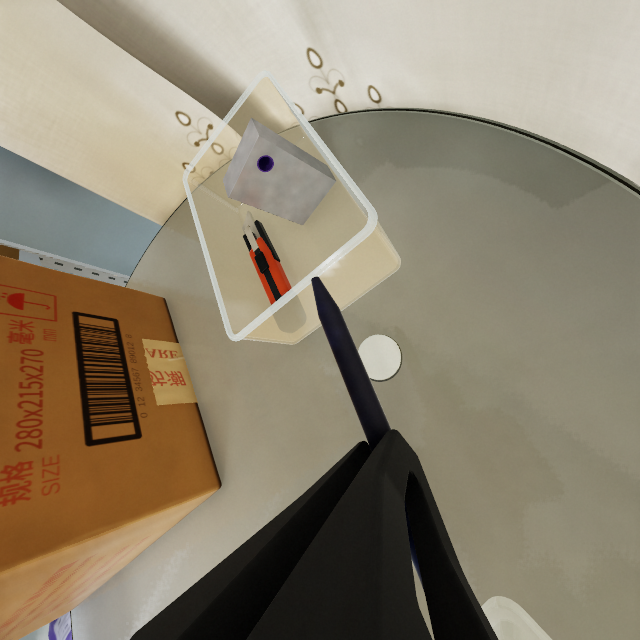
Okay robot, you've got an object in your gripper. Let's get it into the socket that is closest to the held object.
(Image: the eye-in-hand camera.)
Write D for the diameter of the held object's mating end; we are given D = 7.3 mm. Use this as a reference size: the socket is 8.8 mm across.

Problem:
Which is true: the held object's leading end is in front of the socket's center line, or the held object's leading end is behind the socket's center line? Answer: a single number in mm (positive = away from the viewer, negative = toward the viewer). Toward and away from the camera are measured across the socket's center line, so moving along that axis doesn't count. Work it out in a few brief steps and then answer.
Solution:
Leading end at (314, 277), socket at (265, 163)
Gap along the axis ≈ 90.3 mm
Pushed straight in, it lands at (264, 160)
Its miss has a component of 3.7 px toward the viewer
Scale that way ≈ 1.62 px/mm
Offset = 3.7 / 1.62 = 2.3 mm
=> -2.3
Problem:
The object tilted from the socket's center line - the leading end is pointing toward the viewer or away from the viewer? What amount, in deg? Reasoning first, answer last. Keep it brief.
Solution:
If it were straight, the object would be seen about 57° from end-on
It's seen about 62° from end-on
Its back end leans 62 - 57 = 5° away from the viewer, so its leading end points toward the viewer
=> toward, 5 deg
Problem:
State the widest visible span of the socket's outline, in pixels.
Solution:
15 px
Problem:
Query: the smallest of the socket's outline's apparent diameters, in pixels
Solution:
14 px
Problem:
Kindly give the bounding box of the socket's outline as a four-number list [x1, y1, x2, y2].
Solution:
[258, 156, 272, 170]
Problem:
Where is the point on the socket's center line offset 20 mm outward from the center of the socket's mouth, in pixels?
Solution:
(274, 184)
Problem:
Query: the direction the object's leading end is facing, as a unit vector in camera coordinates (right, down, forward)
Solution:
[-0.35, -0.88, 0.34]
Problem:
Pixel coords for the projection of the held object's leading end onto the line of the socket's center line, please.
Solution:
(315, 279)
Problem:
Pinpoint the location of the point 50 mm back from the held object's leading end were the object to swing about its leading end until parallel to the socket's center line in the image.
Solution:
(357, 378)
